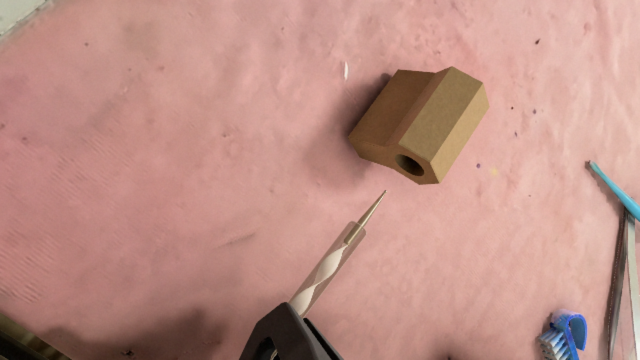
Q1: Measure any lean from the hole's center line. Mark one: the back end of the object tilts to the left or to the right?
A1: left
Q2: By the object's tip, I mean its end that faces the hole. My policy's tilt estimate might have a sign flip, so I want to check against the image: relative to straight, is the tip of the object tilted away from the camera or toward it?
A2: The tip is tilted toward the camera.
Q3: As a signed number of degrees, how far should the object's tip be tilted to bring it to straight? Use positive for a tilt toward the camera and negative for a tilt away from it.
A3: -5°
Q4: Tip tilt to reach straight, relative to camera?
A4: 5° away from the camera.
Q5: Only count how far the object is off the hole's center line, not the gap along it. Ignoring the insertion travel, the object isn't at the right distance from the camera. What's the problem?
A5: It's too close to the camera.
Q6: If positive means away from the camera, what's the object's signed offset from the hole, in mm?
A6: -3.8 mm
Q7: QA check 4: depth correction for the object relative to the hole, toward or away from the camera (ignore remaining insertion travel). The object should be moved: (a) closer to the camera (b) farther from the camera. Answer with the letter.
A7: b
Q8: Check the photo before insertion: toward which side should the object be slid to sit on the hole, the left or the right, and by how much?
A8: The right, 1.8 mm
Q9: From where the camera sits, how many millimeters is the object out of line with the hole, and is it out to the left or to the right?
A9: 1.8 mm, to the left
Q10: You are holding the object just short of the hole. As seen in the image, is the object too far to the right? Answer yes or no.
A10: No
